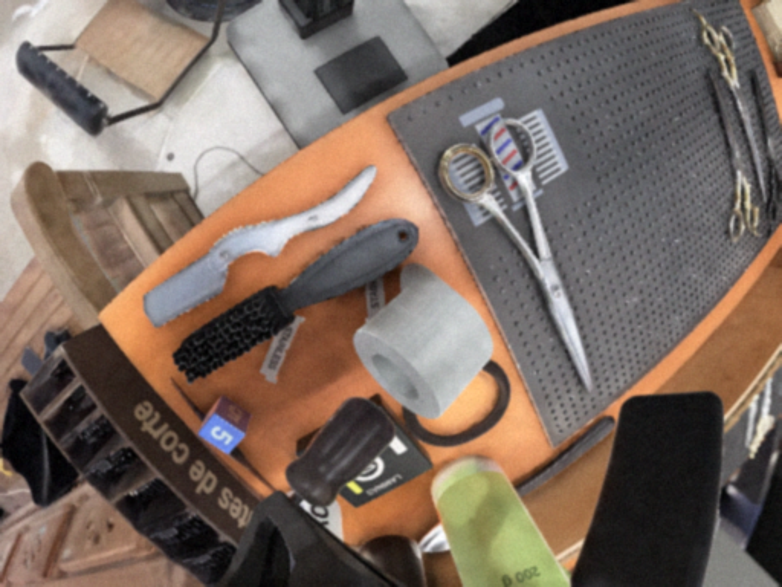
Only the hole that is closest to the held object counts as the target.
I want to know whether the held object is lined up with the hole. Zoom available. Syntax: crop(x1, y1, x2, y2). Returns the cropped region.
crop(220, 290, 480, 550)
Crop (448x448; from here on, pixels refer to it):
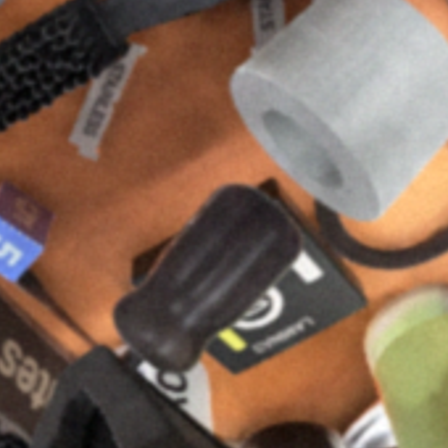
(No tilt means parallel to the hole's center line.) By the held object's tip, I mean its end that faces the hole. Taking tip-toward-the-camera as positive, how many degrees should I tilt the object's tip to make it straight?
-3 degrees
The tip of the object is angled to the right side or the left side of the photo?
It is angled to the left side.
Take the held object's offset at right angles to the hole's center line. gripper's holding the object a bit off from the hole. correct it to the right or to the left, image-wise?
to the left
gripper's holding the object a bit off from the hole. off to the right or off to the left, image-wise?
to the right
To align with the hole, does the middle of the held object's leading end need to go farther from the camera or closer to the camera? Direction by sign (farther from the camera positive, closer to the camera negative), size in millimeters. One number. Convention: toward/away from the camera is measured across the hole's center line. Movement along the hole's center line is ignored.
-2.4
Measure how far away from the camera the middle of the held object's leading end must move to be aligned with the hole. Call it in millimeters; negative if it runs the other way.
-2.4
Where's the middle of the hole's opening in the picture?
(301, 150)
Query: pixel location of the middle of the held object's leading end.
(272, 205)
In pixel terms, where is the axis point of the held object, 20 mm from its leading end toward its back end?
(216, 268)
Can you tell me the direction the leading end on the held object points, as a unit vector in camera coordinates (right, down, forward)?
[0.63, -0.65, 0.42]
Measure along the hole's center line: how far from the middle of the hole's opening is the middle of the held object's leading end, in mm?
14.0 mm
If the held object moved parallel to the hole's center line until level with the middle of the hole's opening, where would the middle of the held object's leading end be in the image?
(312, 166)
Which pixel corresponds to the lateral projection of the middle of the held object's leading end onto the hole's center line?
(260, 189)
